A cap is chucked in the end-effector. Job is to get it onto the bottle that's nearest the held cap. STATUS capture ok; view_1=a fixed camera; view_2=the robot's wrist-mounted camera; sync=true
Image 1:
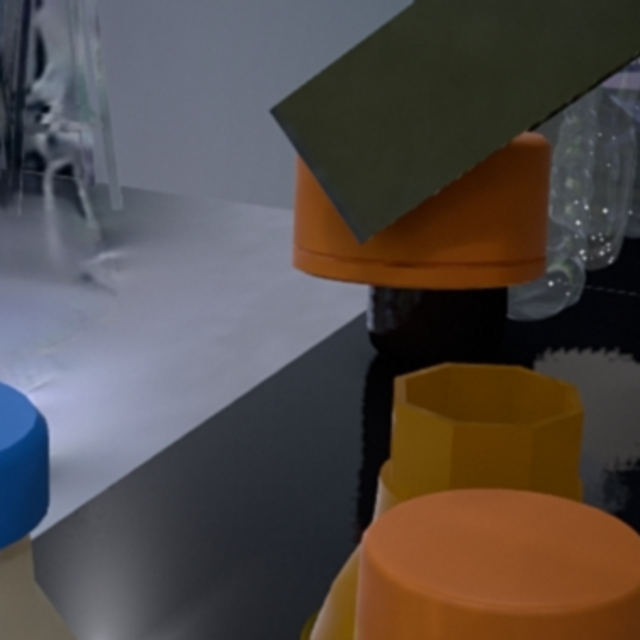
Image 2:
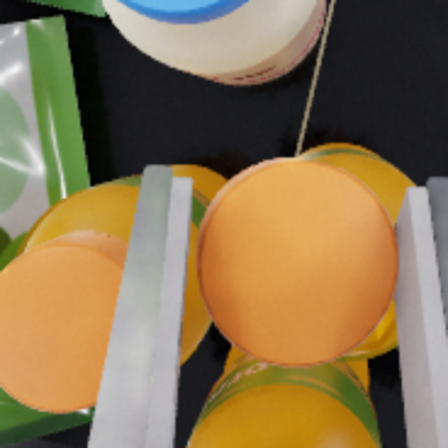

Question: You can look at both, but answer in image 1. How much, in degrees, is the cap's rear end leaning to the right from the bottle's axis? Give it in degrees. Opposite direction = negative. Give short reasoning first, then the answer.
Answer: Leading end at (417, 271)
10 mm back along its center line: (421, 193)
If it were straight, that would be at (422, 195)
The difference has a component of 1.7 px to the left
At about 7.92 px/mm, that's 1.7 / 7.92 = 0.2 mm
Its rear end leans asin(0.2 / 10) = 1° that way, so its leading end points to the right
Final answer: -1

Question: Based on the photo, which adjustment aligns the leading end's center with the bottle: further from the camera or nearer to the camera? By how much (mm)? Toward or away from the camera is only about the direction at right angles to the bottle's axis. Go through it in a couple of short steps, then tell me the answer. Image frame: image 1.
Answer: Leading end at (417, 271), bottle at (487, 394)
Gap along the axis ≈ 19.3 mm
Pushed straight on, it lands at (409, 412)
Its miss has a component of 23.1 px nearer to the camera
Scale that way ≈ 2.53 px/mm
Offset = 23.1 / 2.53 = 9.1 mm
Final answer: 9.1 mm further

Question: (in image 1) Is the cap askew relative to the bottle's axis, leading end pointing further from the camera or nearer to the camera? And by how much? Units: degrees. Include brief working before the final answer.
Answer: If it were straight, the cap would be seen about 74° from end-on
It's seen about 82° from end-on
Its rear end leans 82 - 74 = 8° further from the camera, so its leading end points nearer to the camera
Final answer: 8° nearer
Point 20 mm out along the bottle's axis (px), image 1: (498, 252)
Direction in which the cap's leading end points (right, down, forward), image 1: [-0.03, 0.97, 0.23]
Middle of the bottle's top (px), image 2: (345, 286)
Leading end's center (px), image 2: (289, 251)
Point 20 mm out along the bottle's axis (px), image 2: (346, 306)
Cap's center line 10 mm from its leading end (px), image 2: (295, 257)
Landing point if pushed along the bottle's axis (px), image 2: (293, 237)
